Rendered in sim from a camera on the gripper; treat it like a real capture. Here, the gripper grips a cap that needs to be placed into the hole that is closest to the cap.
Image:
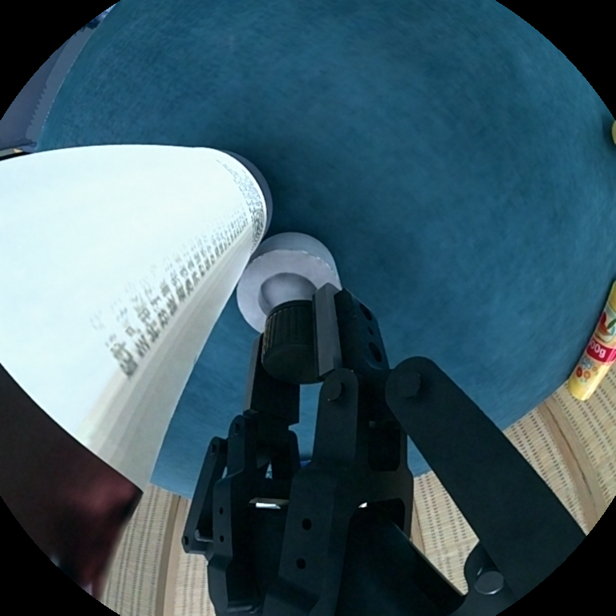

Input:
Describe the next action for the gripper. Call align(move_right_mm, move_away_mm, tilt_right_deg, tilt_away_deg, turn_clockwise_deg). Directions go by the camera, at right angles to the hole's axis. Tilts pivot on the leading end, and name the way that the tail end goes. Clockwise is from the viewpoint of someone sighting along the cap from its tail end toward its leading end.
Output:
align(-7.1, 5.2, -2, -12, 0)
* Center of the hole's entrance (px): (288,300)
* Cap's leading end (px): (302,326)
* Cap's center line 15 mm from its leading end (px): (303,356)
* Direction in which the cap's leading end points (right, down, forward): [-0.02, -0.70, 0.71]
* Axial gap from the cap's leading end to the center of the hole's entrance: 28 mm
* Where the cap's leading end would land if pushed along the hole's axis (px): (303,292)
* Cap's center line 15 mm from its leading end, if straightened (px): (302,351)
